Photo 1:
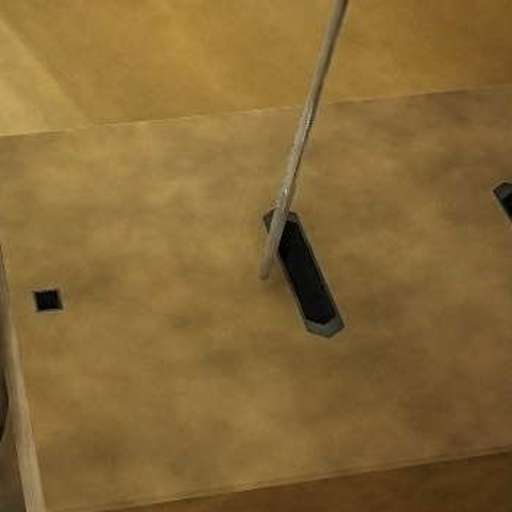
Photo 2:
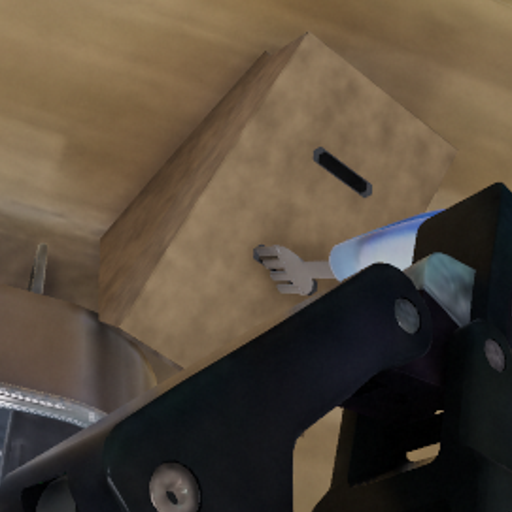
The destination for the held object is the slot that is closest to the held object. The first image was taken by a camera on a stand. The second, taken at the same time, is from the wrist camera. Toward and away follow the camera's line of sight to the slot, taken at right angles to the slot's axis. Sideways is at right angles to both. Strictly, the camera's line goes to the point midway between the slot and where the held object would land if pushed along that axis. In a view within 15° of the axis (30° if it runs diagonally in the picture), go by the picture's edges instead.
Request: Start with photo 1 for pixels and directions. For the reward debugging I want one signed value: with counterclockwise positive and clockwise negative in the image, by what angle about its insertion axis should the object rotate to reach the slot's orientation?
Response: 26.7°
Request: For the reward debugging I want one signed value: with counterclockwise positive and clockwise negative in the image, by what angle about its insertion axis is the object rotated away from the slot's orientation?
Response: -26.7°
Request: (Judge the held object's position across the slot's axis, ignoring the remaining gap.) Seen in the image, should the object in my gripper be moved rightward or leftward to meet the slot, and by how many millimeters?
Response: Rightward, 6 mm
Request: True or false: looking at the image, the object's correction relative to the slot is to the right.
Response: True
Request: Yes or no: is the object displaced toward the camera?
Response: No
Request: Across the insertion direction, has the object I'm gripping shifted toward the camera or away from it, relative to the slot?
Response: It has shifted away from the camera.
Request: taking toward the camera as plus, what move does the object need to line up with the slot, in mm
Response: +3 mm
